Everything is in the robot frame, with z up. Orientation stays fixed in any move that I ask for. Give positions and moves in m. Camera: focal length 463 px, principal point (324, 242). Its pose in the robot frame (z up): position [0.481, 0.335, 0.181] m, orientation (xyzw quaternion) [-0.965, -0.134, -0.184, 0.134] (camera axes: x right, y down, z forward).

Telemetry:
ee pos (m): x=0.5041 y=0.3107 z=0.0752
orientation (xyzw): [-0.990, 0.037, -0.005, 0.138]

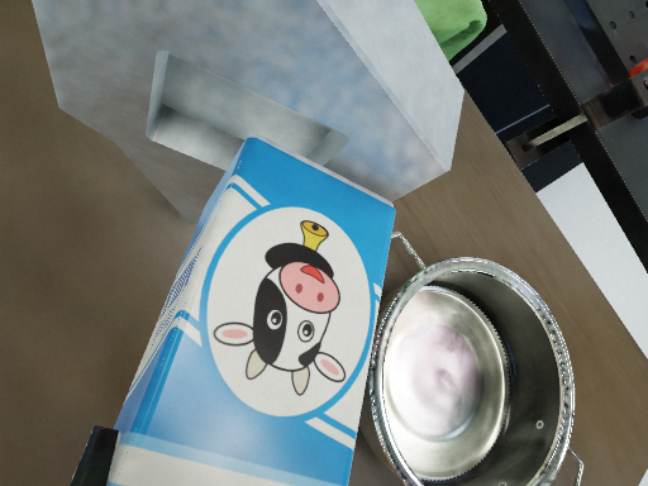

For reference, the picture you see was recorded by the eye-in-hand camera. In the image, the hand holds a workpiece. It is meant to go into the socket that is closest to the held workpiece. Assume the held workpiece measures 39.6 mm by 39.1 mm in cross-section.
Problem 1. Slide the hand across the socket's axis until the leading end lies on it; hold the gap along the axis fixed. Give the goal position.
x=0.4839 y=0.3114 z=0.0864
